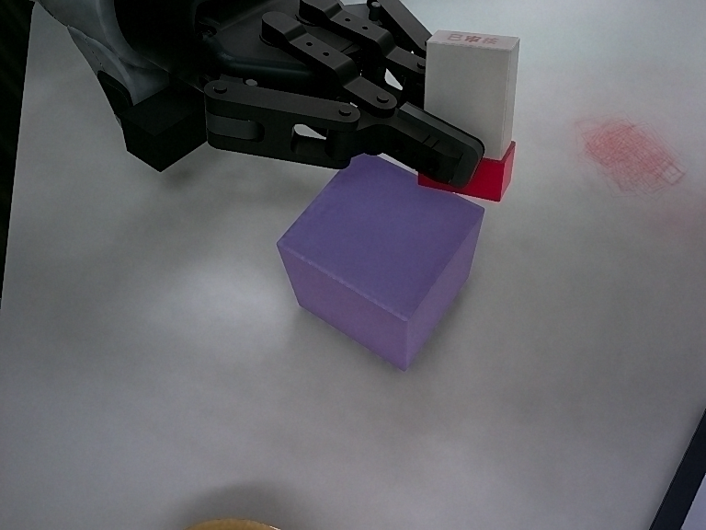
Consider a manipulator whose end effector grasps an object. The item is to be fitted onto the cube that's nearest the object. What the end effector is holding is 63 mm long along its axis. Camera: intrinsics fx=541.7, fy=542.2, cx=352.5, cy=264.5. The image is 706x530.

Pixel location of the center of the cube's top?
(380, 225)

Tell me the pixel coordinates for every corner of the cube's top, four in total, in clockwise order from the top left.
(359, 145), (486, 207), (406, 322), (274, 243)

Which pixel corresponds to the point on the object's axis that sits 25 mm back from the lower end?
(466, 132)

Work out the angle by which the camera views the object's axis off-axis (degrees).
56 degrees

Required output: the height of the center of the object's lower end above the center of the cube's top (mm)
9 mm

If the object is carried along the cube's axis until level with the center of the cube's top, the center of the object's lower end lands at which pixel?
(461, 195)

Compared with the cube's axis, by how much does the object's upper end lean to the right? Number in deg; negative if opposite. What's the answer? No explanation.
-3

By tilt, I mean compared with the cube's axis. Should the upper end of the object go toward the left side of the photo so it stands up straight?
No

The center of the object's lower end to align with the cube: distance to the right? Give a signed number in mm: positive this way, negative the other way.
-36

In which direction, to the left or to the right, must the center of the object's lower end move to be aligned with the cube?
Left

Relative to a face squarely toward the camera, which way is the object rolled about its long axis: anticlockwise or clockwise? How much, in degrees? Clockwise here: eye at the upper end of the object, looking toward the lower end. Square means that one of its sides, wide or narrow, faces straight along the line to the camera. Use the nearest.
Clockwise, 17 degrees

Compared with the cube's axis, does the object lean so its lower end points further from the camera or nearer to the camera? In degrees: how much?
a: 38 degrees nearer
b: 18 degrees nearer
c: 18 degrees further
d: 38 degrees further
b

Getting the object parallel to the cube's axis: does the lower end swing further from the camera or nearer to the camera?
Further

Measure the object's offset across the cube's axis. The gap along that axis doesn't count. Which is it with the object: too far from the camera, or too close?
Too far from the camera, 19 mm.

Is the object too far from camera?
Yes

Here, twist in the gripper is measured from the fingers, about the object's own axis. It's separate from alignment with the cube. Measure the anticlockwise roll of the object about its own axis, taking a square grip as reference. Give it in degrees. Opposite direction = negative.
6

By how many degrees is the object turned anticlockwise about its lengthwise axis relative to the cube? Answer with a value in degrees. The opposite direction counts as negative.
9

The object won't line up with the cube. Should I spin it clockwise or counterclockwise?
Spin it 9° clockwise.
